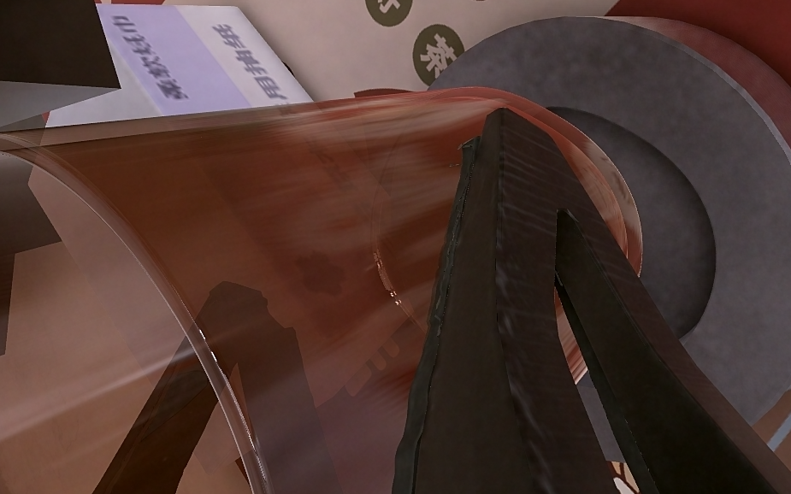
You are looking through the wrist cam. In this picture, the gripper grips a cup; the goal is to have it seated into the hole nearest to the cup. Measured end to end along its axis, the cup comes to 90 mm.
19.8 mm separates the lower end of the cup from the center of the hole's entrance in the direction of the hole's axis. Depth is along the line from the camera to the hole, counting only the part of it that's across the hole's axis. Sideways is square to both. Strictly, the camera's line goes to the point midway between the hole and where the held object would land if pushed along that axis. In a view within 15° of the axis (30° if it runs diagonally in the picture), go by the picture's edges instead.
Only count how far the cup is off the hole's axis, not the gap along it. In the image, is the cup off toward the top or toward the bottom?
Top

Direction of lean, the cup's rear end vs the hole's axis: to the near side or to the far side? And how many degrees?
1° to the near side

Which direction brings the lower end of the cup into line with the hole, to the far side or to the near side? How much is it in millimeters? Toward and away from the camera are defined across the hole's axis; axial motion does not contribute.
1.6 mm to the near side

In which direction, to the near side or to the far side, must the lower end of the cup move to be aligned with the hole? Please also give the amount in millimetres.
1.6 mm to the near side

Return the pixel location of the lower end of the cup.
[494, 239]

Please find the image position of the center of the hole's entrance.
[565, 250]

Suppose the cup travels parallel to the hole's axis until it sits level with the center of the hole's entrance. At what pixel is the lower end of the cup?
[537, 216]

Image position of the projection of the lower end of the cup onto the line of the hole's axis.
[525, 277]

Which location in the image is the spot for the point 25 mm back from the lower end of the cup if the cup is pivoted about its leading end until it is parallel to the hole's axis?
[424, 276]
